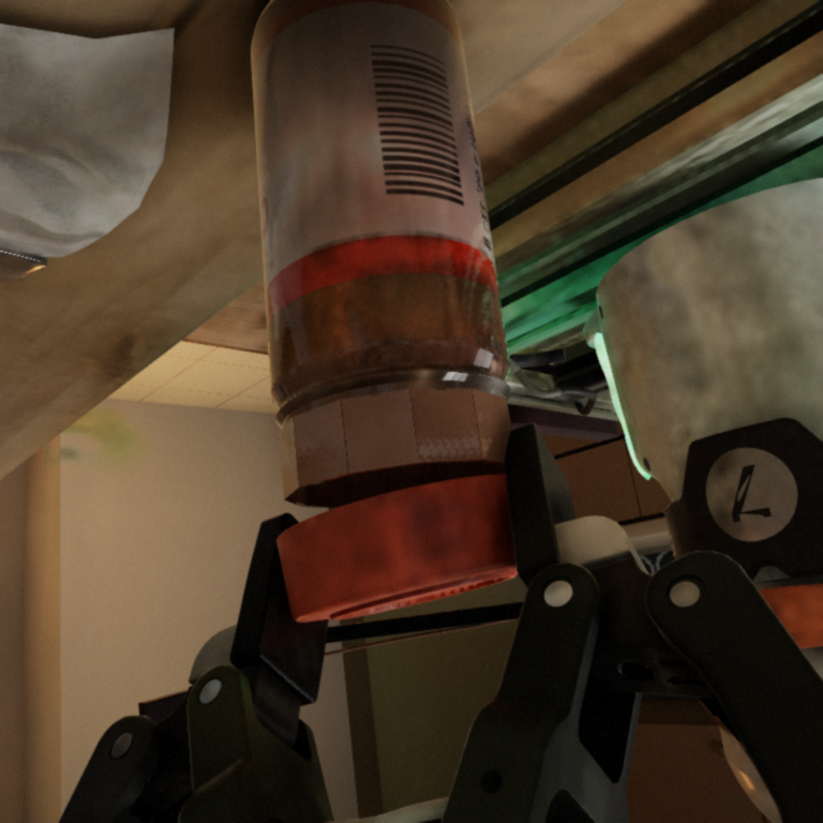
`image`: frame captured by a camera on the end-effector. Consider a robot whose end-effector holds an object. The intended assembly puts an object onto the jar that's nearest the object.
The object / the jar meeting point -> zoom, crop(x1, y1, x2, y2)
crop(240, 290, 660, 710)
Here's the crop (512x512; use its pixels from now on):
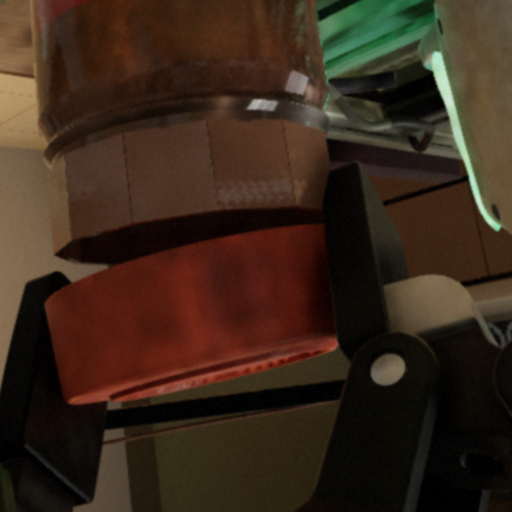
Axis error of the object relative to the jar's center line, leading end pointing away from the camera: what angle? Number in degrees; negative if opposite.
2
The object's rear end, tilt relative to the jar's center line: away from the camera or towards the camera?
Towards
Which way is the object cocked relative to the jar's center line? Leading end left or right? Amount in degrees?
6 degrees left
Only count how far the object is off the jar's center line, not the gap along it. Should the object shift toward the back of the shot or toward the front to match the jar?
Toward the front
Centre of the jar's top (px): (199, 239)
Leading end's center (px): (202, 271)
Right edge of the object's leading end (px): (357, 234)
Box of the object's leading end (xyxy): [45, 222, 357, 311]
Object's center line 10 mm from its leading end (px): (215, 326)
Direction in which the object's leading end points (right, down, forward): [-0.23, -0.93, 0.28]
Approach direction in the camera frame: [-0.13, -0.96, 0.26]
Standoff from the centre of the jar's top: 5.0 mm
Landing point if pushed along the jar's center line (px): (199, 243)
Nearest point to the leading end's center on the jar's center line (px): (202, 268)
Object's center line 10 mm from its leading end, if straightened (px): (209, 327)
